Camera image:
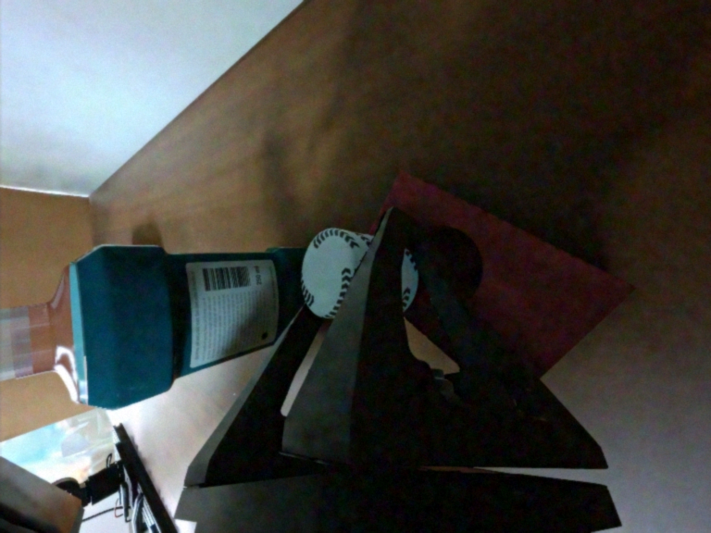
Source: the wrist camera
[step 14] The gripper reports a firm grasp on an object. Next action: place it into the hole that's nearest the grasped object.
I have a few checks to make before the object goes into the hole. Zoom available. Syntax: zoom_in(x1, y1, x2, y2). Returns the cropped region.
zoom_in(290, 140, 580, 430)
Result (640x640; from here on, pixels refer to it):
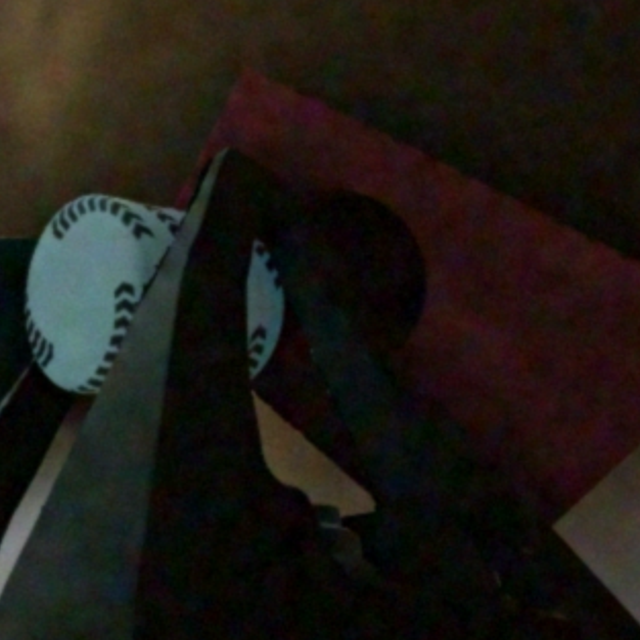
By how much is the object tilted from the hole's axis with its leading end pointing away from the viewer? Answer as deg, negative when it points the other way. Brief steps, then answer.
Leading end at (215, 307)
30 mm back along its center line: (92, 293)
If it were straight, that would be at (113, 326)
The difference has a component of 18.9 px away from the viewer
At about 4.71 px/mm, that's 18.9 / 4.71 = 4.0 mm
Its rear end leans asin(4.0 / 30) = 8° that way, so its leading end points toward the viewer
Final answer: -8
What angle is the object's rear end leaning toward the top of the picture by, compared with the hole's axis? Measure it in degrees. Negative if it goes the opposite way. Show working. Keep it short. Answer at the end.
Leading end at (215, 307)
30 mm back along its center line: (92, 293)
If it were straight, that would be at (113, 326)
The difference has a component of 35.7 px toward the top of the picture
At about 6.4 px/mm, that's 35.7 / 6.4 = 5.6 mm
Its rear end leans asin(5.6 / 30) = 11° that way, so its leading end points toward the bottom of the picture
Final answer: 11
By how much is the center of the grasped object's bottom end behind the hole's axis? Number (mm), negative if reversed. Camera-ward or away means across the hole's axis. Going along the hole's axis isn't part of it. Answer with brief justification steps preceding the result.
Leading end at (215, 307), hole at (324, 281)
Gap along the axis ≈ 7.0 mm
Pushed straight in, it lands at (233, 304)
Its miss has a component of 93.9 px away from the viewer
Scale that way ≈ 4.78 px/mm
Offset = 93.9 / 4.78 = 19.6 mm
Final answer: 19.6
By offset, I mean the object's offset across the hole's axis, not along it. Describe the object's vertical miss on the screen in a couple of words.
Too far down
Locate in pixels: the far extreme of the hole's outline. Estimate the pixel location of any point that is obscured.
(243, 295)
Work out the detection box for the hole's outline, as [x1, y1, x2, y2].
[242, 188, 426, 373]
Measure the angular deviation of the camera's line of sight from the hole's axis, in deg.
21°
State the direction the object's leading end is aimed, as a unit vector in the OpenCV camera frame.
[0.73, 0.11, 0.67]
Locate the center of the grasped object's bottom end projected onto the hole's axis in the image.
(310, 284)
